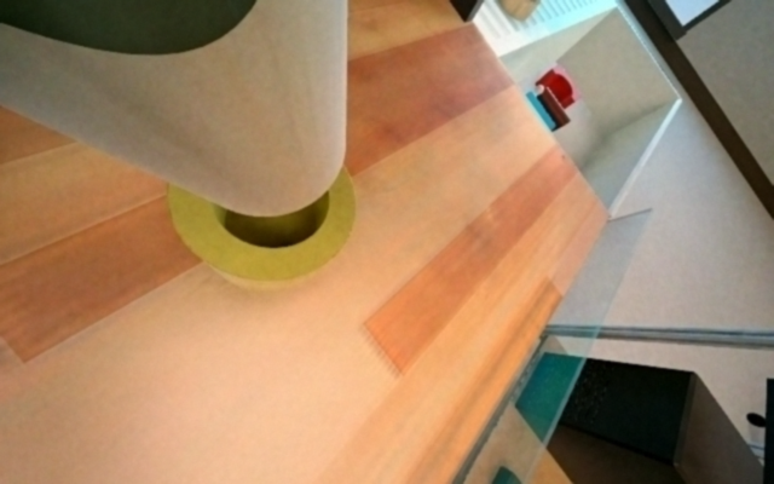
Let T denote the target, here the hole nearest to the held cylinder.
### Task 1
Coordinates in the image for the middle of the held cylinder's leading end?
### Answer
(266, 139)

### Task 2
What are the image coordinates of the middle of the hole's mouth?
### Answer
(274, 194)

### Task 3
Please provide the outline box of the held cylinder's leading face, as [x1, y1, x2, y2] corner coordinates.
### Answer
[178, 64, 345, 217]

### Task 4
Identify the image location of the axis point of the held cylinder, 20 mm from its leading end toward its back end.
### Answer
(211, 54)

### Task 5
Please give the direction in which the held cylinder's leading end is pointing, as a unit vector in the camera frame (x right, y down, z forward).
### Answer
[-0.16, 0.08, 0.98]

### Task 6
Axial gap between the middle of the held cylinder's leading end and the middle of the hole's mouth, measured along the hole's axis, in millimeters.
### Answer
31 mm

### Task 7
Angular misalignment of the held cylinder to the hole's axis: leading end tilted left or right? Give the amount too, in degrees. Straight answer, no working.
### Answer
Right, 15°

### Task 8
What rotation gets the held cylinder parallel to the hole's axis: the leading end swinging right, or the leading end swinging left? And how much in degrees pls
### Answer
Left, 15°

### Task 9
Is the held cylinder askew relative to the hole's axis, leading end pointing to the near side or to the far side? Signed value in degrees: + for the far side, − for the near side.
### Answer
10

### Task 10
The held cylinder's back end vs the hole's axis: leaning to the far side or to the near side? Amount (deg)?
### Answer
Near side, 10°

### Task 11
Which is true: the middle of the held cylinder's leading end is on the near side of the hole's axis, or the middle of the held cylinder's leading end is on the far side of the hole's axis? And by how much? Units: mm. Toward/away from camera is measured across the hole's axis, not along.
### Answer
Near side, 3 mm
